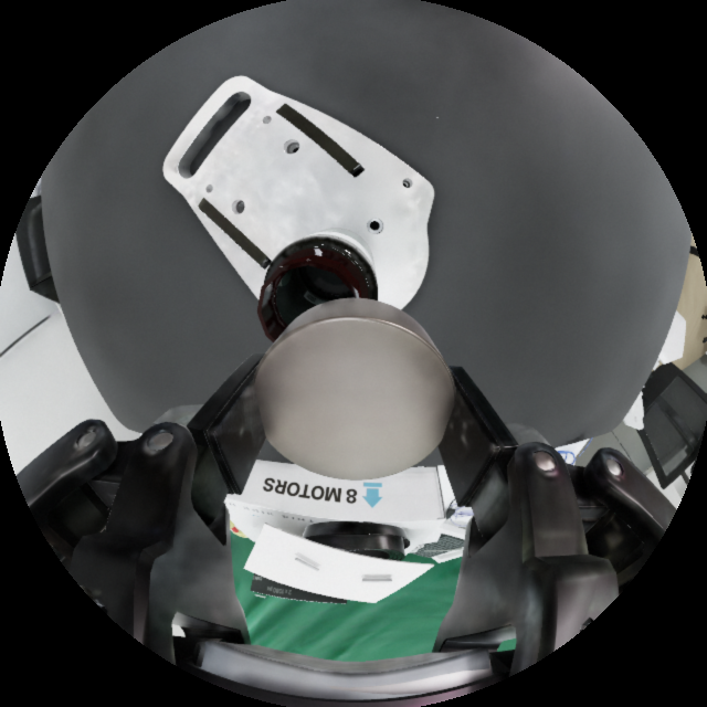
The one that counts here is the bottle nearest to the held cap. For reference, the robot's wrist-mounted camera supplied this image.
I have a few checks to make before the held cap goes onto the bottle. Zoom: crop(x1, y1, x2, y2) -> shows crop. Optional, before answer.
crop(240, 160, 600, 520)
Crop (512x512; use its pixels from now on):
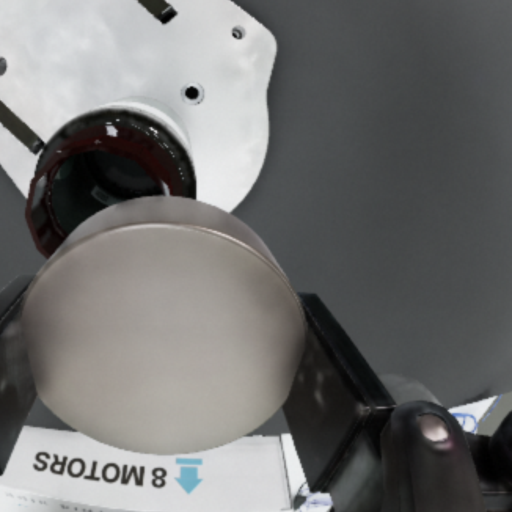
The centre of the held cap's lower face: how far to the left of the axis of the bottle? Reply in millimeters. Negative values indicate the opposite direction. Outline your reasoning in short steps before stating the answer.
Leading end at (163, 316), bottle at (97, 220)
Gap along the axis ≈ 36.8 mm
Pushed straight on, it lands at (168, 242)
Its miss has a component of 75.1 px to the right
Scale that way ≈ 3.24 px/mm
Offset = 75.1 / 3.24 = 23.2 mm
Answer: -23.2
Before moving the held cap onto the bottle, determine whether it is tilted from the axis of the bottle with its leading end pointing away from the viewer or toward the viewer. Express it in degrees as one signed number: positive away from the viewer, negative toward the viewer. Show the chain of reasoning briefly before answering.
If it were straight, the held cap would be seen about 39° from end-on
It's seen about 32° from end-on
Its tail end leans 39 - 32 = 7° toward the viewer, so its leading end points away from the viewer
Answer: 7
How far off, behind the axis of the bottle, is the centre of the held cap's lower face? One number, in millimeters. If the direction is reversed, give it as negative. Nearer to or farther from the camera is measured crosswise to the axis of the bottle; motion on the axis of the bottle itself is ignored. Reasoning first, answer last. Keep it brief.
Leading end at (163, 316), bottle at (97, 220)
Gap along the axis ≈ 36.8 mm
Pushed straight on, it lands at (168, 242)
Its miss has a component of 1.8 px away from the viewer
Scale that way ≈ 2.91 px/mm
Offset = 1.8 / 2.91 = 0.6 mm
Answer: 0.6
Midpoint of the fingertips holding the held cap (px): (162, 318)
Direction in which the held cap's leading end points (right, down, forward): [0.04, -0.43, 0.90]
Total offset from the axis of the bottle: 23.2 mm
